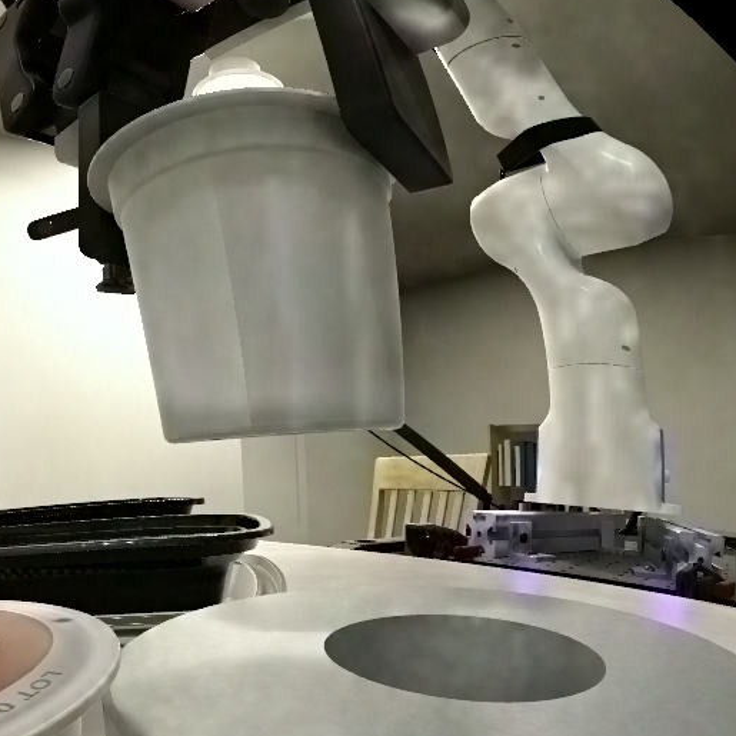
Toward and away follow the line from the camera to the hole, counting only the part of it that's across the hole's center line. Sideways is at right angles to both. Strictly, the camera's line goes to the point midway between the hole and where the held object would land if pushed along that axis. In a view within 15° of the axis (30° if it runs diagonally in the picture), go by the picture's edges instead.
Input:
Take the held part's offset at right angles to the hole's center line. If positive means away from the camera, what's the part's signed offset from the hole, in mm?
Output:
+10 mm
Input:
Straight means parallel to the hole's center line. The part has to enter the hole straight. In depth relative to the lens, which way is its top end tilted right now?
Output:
Toward the lens
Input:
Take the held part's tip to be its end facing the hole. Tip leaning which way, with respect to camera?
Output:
Away from the camera.
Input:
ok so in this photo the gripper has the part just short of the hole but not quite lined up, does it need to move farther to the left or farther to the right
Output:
farther to the right
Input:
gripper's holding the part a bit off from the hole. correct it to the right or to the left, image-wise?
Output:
to the right
